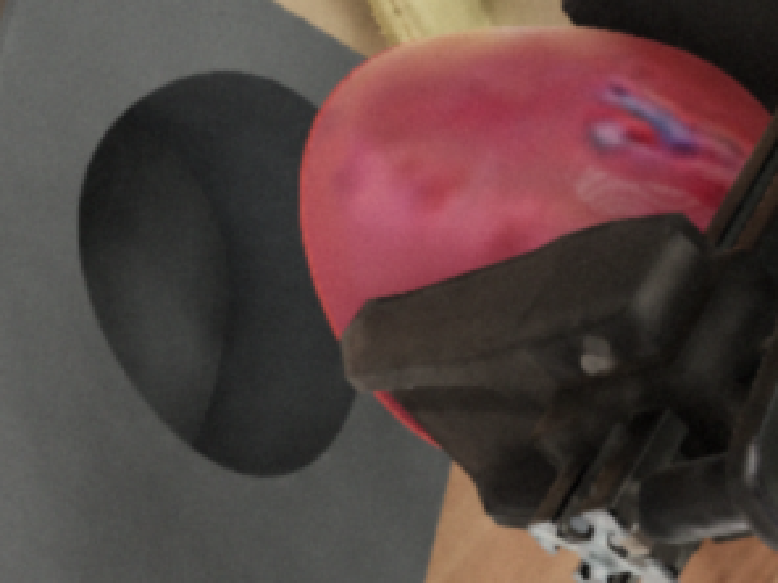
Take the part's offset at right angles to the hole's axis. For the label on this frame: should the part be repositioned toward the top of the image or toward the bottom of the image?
Top

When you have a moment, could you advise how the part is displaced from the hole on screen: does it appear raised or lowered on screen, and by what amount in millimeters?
Lowered, 2.2 mm

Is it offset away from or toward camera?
Away

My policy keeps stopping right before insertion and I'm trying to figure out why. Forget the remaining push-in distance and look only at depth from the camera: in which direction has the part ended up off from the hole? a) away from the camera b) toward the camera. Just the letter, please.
a
